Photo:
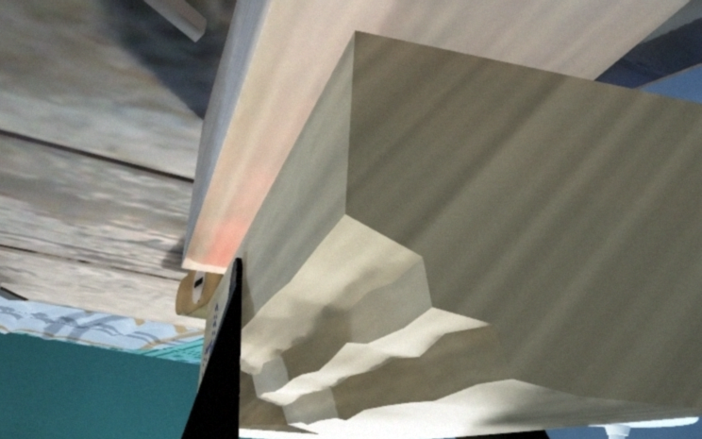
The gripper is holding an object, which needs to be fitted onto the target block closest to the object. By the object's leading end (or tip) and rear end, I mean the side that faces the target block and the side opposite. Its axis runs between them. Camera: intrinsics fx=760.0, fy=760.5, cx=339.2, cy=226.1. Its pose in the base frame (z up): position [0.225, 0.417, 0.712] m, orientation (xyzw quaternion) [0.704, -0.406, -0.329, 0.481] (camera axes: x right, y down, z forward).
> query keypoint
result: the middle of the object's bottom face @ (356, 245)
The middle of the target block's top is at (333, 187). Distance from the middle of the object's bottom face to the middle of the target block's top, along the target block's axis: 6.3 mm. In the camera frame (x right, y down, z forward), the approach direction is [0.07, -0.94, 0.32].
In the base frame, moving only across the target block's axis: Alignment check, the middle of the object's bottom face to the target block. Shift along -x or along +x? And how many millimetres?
+x, 3 mm

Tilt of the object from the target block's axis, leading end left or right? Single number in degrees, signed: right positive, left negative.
0

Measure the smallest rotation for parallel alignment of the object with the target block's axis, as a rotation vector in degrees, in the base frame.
[-1, 0, 0]

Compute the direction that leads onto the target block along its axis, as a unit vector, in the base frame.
[0.00, 0.00, -1.00]

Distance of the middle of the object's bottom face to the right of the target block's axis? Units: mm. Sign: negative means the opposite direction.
4

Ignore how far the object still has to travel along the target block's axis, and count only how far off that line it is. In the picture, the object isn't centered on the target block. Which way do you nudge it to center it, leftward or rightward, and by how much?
Leftward, 4 mm

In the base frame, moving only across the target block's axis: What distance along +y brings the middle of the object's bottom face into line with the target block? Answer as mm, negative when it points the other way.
5

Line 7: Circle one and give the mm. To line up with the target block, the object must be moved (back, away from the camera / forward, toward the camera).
Forward, toward the camera, 5 mm

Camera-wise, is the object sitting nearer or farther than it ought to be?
farther

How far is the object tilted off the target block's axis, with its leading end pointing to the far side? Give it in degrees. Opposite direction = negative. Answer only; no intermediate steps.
0

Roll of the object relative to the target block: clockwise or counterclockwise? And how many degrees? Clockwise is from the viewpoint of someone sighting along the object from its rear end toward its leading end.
0°

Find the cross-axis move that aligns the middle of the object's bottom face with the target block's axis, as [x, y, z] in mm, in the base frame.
[2.8, 5.4, 0.0]
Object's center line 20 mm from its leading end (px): (347, 395)
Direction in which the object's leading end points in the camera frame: [0.06, -0.95, 0.32]
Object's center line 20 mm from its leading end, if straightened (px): (346, 395)
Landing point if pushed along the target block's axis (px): (359, 202)
